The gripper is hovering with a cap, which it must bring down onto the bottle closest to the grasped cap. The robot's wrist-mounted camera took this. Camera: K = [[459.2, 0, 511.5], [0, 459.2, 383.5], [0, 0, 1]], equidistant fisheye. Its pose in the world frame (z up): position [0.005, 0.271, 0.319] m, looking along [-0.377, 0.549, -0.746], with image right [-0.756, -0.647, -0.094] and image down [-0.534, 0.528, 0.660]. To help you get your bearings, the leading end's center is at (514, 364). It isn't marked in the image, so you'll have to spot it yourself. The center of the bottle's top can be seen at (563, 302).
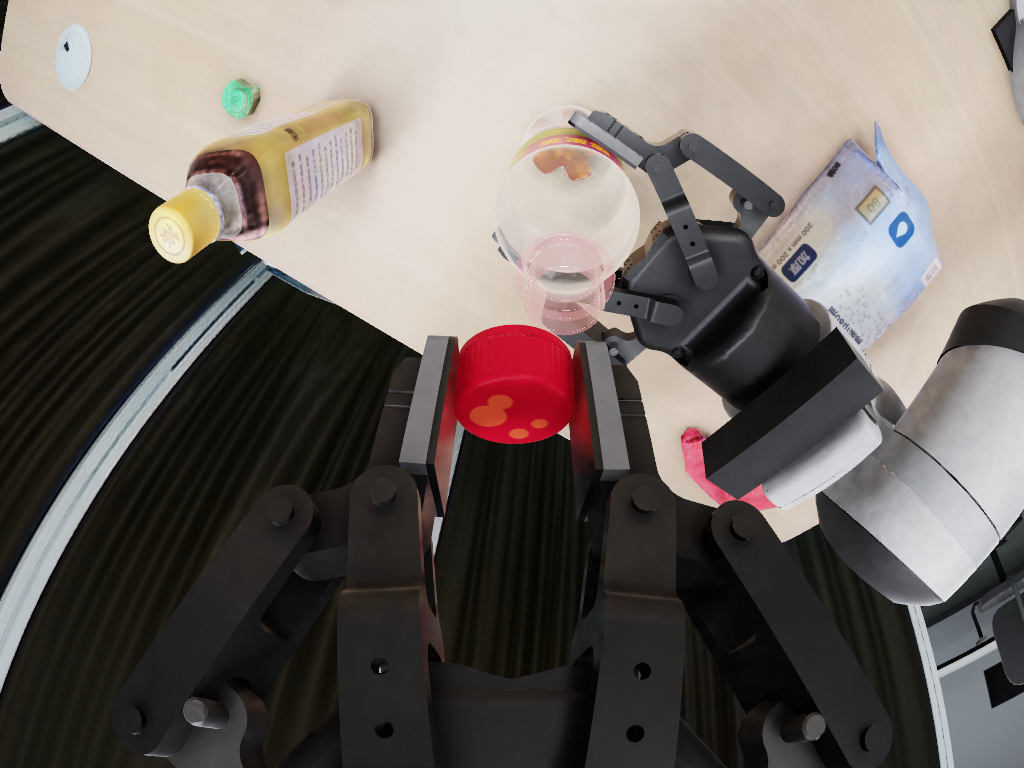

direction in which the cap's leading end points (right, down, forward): [0.01, -0.79, 0.62]
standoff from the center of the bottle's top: 27.6 mm
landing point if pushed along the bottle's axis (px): (522, 307)
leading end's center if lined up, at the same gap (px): (563, 359)

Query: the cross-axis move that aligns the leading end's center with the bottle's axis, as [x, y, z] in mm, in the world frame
[-7.6, -10.0, 0.0]

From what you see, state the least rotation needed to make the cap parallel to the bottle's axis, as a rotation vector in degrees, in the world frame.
[5, 11, 0]

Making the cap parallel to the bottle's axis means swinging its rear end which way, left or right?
left

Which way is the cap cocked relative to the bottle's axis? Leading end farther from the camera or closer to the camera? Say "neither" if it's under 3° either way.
closer

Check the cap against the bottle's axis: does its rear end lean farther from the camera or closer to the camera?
farther

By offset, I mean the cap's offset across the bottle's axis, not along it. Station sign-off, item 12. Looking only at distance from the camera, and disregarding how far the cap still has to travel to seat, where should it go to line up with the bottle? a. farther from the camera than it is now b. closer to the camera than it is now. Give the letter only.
b

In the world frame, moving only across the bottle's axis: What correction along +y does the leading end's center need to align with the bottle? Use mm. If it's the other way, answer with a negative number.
-10.0

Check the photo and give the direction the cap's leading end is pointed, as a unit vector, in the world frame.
[0.18, -0.08, -0.98]

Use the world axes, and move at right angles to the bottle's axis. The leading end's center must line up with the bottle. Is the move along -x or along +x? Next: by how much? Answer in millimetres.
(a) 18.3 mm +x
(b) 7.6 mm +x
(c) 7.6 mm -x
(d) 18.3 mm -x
c

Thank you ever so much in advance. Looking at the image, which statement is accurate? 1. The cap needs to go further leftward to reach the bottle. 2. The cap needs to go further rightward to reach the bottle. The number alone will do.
2
